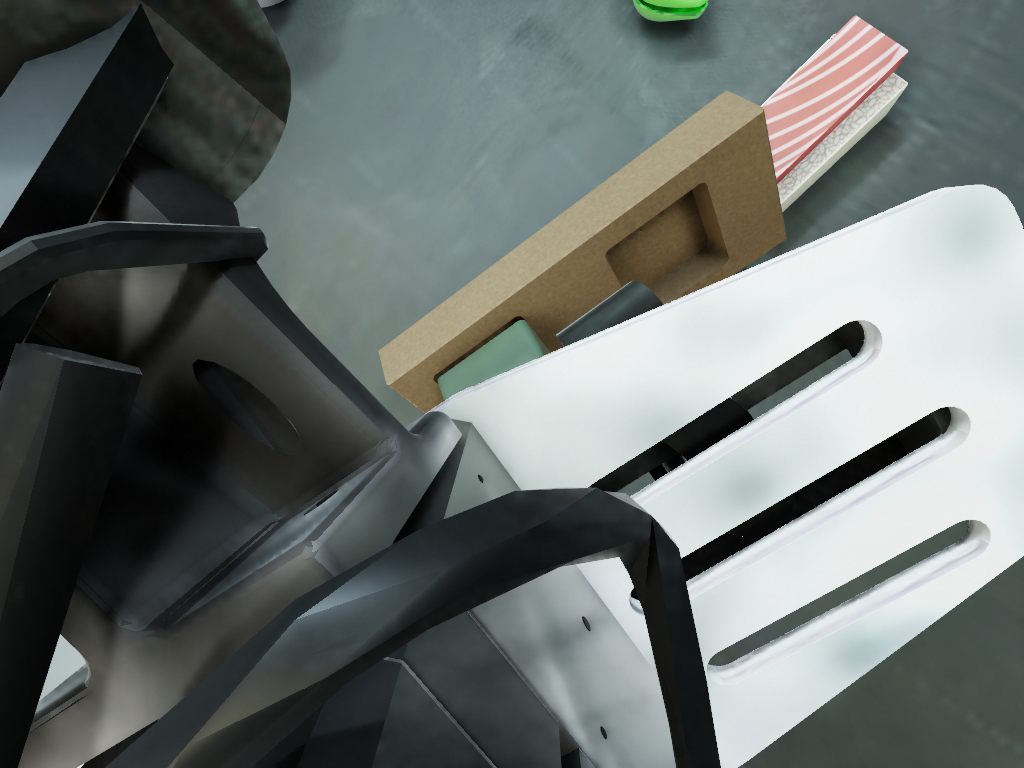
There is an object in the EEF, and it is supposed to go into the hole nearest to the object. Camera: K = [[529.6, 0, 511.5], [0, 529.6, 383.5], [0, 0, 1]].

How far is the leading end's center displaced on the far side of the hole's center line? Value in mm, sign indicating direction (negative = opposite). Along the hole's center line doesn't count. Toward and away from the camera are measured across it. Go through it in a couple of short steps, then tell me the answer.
Leading end at (505, 377), hole at (502, 375)
Gap along the axis ≈ 3.2 mm
Pushed straight in, it lands at (502, 371)
Its miss has a component of 3.2 px towards the camera
Scale that way ≈ 1.91 px/mm
Offset = 3.2 / 1.91 = 1.7 mm
Final answer: -1.7
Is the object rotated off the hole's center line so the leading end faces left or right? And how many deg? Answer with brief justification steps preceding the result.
Leading end at (505, 377)
10 mm back along its center line: (514, 395)
If it were straight, that would be at (514, 395)
The difference has a component of 0.1 px left
At about 2.86 px/mm, that's 0.1 / 2.86 = 0.0 mm
Its rear end leans asin(0.0 / 10) = 0° that way
Final answer: 0°
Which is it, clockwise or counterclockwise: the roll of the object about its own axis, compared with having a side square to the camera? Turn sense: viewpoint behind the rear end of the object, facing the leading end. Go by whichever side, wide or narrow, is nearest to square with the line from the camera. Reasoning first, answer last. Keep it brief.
Across its leading end, its midline runs from (464, 405) to (547, 347)
Square to the camera, that would run from (459, 399) to (551, 355)
So it's rolled about 13° counterclockwise
Final answer: counterclockwise
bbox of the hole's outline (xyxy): [430, 313, 567, 426]
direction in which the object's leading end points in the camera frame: [-0.31, -0.65, 0.69]
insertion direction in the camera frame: [-0.32, -0.66, 0.68]
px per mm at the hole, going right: 2.7
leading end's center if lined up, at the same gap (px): (505, 380)
